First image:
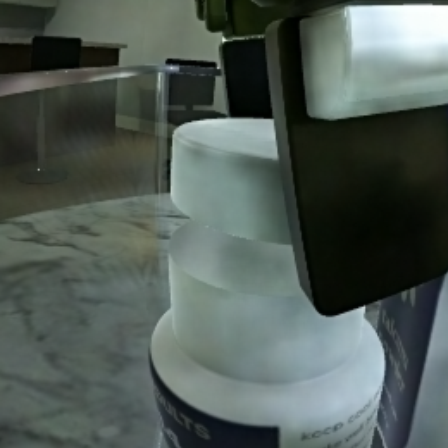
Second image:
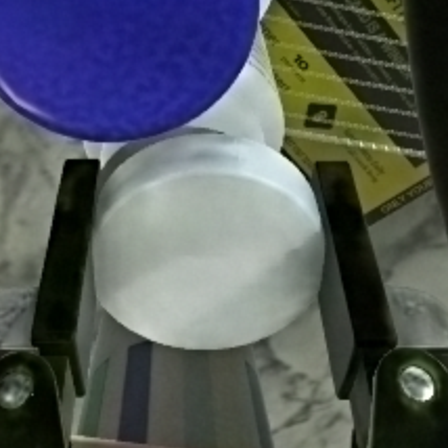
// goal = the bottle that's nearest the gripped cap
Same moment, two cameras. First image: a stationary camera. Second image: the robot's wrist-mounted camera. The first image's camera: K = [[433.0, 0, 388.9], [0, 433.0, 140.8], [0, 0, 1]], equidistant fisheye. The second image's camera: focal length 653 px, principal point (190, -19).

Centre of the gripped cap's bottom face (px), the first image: (297, 197)
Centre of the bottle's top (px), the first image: (270, 244)
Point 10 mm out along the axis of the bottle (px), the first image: (272, 196)
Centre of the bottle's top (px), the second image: (184, 200)
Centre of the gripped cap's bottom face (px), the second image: (205, 224)
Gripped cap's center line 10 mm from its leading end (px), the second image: (207, 262)
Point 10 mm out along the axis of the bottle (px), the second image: (185, 234)
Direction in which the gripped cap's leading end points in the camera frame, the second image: [-0.01, -0.40, 0.92]
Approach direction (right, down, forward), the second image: [-0.03, -0.40, 0.92]
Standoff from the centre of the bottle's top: 11 mm
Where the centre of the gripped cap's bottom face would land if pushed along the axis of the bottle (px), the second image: (203, 187)
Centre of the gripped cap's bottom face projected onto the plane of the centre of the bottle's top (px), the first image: (293, 252)
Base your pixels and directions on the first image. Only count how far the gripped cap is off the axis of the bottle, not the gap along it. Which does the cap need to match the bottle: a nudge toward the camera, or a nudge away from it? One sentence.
It needs a nudge away from the camera.
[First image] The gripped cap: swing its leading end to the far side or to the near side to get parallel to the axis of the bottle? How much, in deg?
0.7 degrees to the far side
